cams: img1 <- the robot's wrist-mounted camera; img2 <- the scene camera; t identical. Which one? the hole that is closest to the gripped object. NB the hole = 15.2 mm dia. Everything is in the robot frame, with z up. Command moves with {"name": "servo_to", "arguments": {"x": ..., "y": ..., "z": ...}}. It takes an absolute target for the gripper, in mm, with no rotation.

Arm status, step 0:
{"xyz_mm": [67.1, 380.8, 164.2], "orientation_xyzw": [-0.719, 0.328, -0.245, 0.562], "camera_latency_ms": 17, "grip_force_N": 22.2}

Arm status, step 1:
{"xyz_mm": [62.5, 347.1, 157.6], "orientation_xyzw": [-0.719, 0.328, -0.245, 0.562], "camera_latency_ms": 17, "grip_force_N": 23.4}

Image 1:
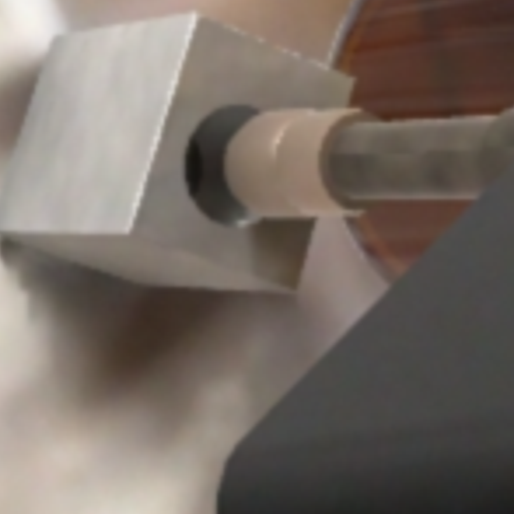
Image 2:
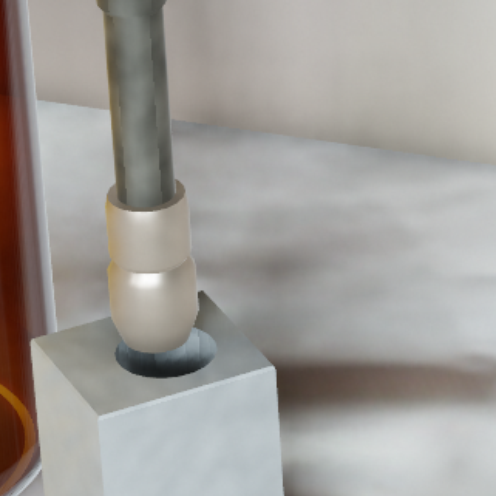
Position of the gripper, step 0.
[67.1, 380.8, 164.2]
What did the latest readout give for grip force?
23.4 N
